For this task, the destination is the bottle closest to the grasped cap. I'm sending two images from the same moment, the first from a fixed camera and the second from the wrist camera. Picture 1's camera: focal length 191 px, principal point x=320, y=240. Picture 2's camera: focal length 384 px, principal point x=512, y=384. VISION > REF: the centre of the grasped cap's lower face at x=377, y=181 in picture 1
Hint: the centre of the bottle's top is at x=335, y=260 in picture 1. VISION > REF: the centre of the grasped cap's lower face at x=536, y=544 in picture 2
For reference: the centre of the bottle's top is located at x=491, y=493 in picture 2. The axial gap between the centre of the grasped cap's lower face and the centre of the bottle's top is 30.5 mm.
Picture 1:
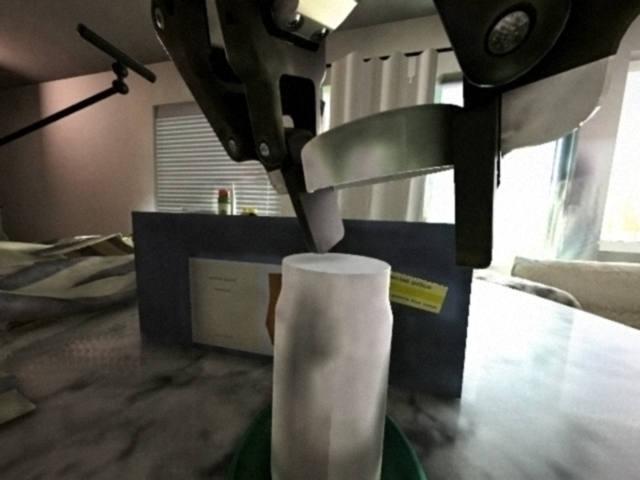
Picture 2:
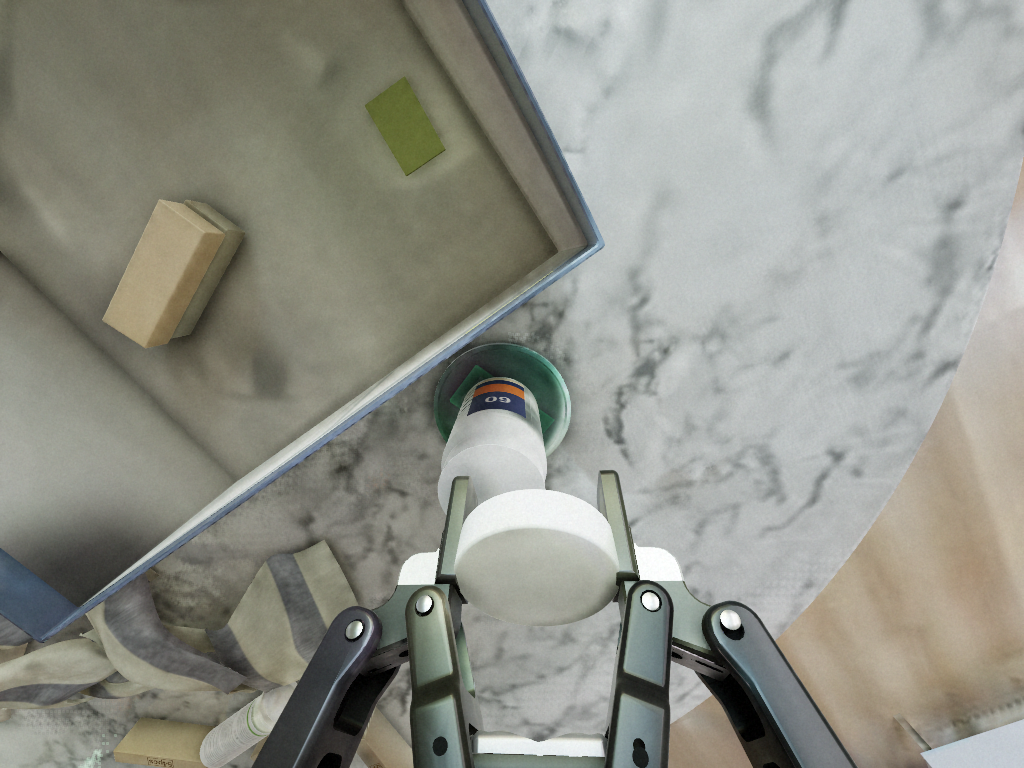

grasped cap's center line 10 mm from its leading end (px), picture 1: x=375, y=150
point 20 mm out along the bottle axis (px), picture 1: x=338, y=212
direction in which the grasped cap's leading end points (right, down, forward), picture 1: [0.15, 0.97, 0.20]
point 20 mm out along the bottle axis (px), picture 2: x=488, y=525
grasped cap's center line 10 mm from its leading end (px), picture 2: x=536, y=572
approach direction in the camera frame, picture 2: [0.01, -0.29, 0.96]
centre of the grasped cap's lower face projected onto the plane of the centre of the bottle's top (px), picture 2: x=532, y=491
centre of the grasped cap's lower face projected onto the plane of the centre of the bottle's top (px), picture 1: x=371, y=267
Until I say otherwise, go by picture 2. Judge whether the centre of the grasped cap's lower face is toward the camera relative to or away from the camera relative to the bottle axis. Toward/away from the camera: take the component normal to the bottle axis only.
toward
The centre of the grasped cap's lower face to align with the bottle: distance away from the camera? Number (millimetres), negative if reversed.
1
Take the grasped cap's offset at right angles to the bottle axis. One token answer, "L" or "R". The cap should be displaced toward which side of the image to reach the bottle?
L
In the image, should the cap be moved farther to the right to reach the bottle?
No
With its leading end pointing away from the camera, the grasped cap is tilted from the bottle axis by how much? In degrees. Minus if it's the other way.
-13.3
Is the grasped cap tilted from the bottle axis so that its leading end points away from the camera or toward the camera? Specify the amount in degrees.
toward, 13.3 degrees
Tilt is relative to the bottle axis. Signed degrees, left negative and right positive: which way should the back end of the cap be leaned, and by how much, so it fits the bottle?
+2.6°
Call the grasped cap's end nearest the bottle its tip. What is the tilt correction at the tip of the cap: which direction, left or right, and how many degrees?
Left, 2.6°
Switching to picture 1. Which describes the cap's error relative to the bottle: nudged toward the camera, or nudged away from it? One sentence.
It's nudged toward the camera.
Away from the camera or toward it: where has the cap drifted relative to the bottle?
Toward it
